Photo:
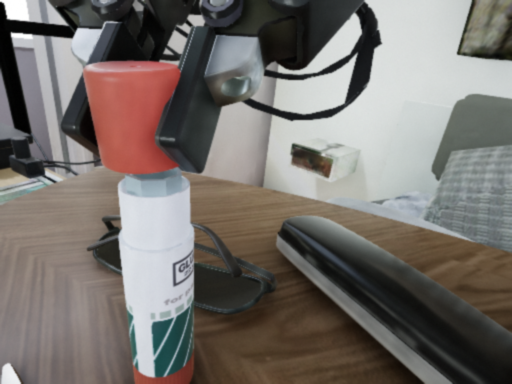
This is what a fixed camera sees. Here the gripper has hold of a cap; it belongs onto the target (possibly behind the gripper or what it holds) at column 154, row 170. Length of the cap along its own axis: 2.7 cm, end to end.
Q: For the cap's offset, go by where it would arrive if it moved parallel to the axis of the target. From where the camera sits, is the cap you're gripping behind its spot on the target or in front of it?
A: In front
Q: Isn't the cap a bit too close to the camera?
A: Yes
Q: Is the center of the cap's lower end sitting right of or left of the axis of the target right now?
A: left
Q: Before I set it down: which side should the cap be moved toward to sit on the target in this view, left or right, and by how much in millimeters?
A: Right, 2 millimeters
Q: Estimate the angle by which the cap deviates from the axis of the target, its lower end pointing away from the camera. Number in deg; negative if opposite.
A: 4
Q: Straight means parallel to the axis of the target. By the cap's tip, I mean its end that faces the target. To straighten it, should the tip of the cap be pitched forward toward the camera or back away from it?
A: The tip should be pitched forward toward the camera.
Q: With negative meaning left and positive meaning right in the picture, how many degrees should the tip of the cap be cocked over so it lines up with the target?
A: -4°
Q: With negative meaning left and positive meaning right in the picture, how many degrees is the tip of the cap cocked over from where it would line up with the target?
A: 4°
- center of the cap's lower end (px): x=147, y=156
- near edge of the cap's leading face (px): x=148, y=174
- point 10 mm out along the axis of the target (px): x=152, y=141
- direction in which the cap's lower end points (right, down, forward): [-0.04, 0.88, 0.48]
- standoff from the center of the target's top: 6 mm
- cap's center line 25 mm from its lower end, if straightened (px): x=142, y=71
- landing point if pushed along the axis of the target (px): x=149, y=175
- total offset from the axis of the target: 5 mm
